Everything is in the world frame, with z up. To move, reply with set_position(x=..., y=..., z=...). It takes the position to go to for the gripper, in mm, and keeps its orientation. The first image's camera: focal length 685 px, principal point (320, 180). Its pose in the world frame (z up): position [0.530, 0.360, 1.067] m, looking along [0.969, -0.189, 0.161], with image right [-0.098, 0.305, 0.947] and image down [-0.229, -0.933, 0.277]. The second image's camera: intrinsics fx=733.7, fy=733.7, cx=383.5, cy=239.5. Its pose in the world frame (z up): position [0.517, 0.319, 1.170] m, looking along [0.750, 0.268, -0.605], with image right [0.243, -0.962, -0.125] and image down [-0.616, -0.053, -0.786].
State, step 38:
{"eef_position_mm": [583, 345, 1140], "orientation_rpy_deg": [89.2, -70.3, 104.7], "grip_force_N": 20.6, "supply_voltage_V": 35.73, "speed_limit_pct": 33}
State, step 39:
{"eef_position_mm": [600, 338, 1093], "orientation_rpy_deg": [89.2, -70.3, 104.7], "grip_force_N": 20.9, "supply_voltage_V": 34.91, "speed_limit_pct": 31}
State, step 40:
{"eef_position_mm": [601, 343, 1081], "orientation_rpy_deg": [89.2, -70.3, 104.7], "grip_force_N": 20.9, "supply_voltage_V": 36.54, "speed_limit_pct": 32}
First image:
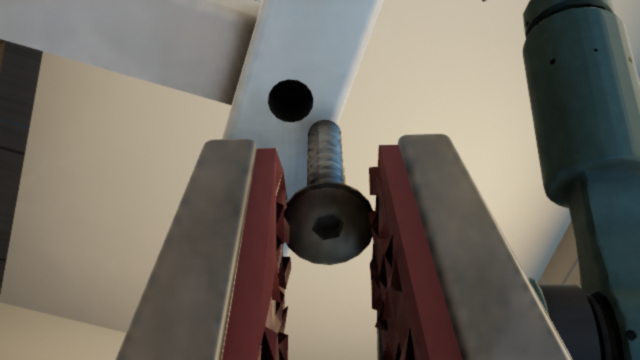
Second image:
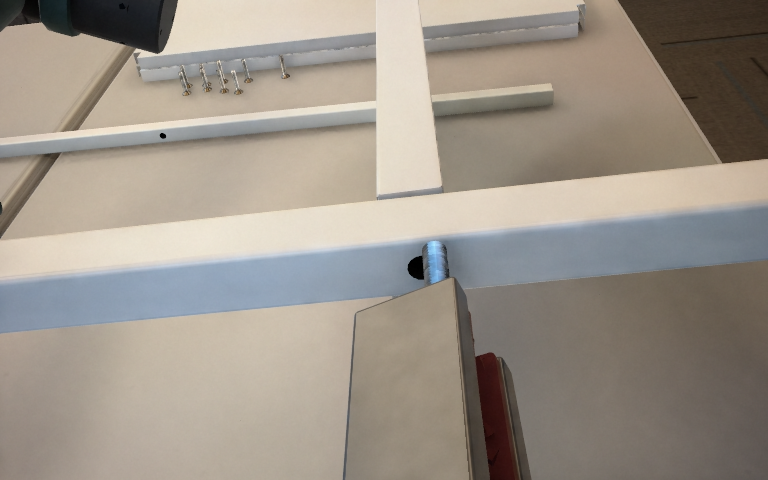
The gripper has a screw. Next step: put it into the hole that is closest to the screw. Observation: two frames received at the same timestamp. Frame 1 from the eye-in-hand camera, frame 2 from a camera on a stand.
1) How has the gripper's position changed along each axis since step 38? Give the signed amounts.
[18, -2, -59]
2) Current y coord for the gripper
343
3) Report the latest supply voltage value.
36.54 V
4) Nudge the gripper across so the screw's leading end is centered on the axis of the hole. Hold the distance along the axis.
set_position(x=600, y=345, z=1075)
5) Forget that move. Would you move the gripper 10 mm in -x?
set_position(x=591, y=343, z=1081)
